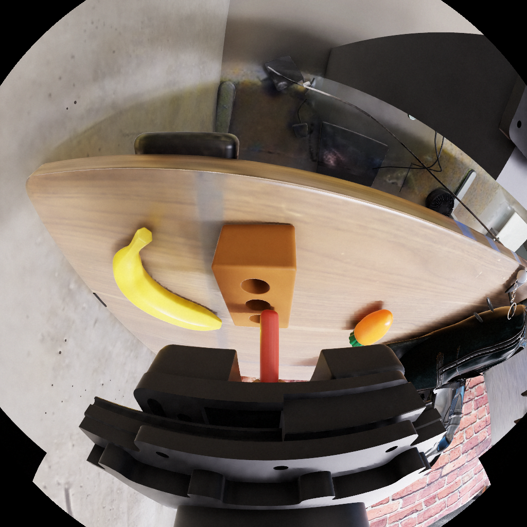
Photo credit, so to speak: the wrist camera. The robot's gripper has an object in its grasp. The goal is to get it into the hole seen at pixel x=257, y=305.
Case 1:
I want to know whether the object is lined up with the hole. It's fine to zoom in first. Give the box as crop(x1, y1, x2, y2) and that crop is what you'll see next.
crop(220, 280, 340, 400)
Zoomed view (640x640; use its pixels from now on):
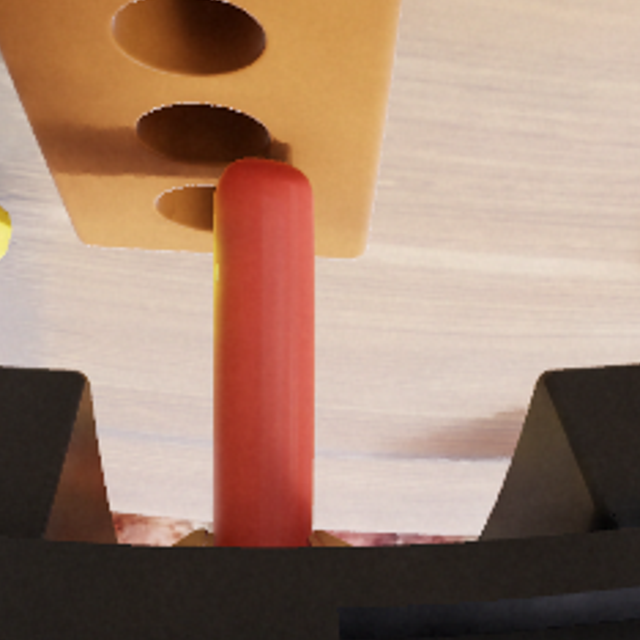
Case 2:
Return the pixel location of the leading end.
[263, 166]
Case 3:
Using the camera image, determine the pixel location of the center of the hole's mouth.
[202, 136]
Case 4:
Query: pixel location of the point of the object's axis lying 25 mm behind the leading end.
[250, 322]
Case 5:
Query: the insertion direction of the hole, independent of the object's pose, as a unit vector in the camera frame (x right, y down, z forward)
[0.07, -0.78, 0.62]
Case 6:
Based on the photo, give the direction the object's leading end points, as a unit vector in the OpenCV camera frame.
[0.09, -0.79, 0.60]
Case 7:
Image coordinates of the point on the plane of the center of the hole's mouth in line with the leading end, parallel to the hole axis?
[264, 156]
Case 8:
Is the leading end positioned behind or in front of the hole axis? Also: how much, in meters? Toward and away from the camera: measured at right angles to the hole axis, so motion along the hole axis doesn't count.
0.0052 m behind
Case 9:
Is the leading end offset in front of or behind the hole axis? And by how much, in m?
0.0052 m behind
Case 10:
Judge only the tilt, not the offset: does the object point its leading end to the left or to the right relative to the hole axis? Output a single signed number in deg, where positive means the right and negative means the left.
+1
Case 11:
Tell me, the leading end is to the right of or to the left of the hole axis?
Right
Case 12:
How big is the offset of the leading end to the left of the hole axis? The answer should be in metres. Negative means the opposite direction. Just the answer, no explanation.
-0.0096
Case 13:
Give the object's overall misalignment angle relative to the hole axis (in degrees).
2
